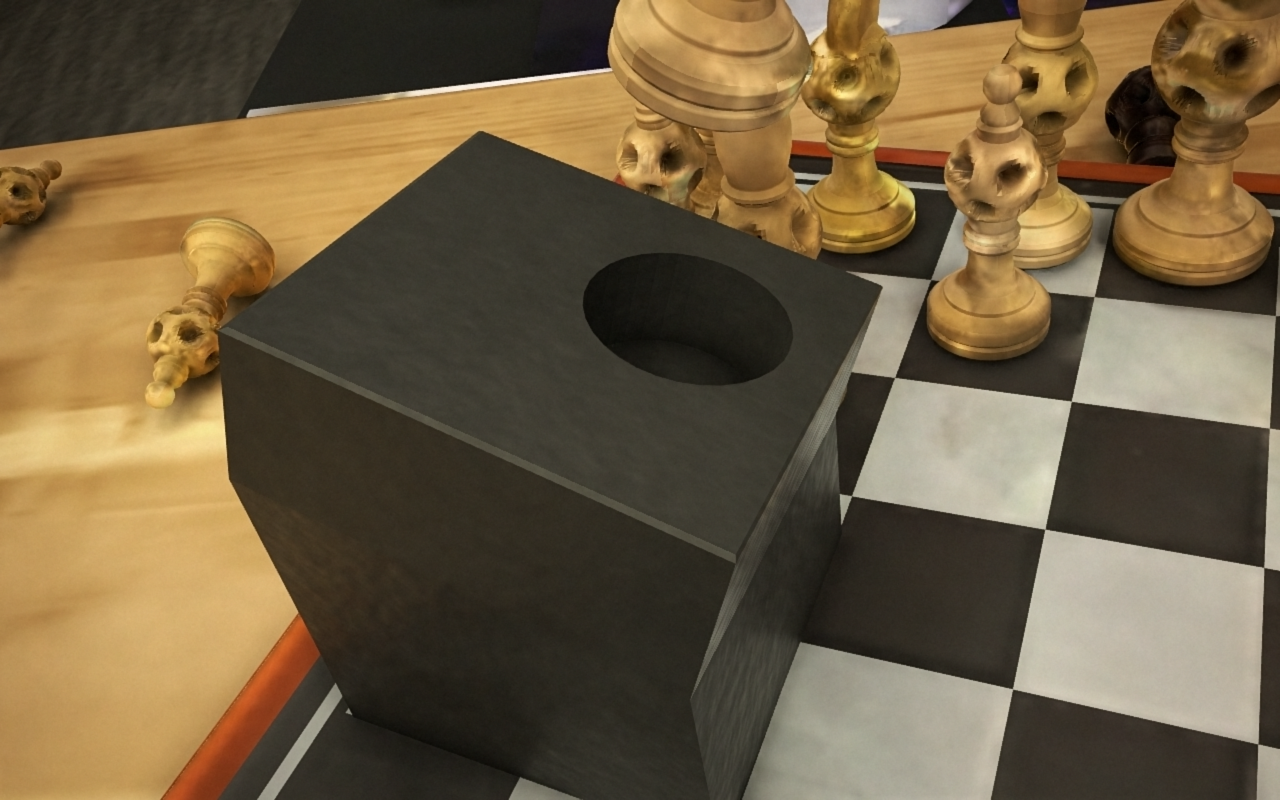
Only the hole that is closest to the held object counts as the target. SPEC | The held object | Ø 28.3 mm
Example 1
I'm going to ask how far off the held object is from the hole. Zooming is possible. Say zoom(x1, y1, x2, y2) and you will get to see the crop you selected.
zoom(300, 0, 1000, 700)
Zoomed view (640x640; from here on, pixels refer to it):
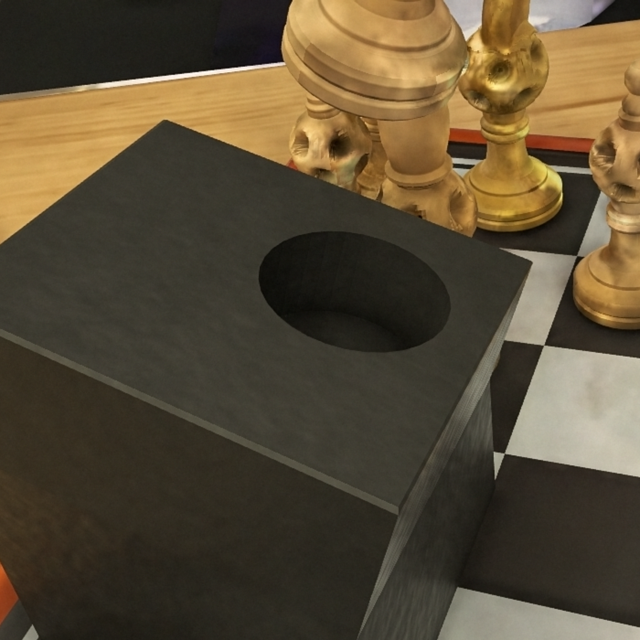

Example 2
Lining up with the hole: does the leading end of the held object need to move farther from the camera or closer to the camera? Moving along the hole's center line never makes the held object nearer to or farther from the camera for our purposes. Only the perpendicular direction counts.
closer

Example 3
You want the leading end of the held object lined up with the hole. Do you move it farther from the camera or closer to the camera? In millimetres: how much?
8 mm closer

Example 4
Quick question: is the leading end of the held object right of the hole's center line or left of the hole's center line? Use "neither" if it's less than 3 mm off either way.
left

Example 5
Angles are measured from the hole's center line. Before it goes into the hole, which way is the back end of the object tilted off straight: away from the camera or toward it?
The back end is tilted 8° toward the camera.

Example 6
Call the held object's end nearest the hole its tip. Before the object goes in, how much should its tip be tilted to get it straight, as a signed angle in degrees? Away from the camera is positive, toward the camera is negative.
-8°
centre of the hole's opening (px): [355, 287]
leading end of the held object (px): [368, 66]
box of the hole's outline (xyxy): [259, 231, 450, 352]
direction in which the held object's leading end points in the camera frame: [-0.20, 0.63, 0.75]
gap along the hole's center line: 36 mm
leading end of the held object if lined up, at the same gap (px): [402, 98]
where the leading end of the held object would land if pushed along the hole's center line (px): [327, 253]
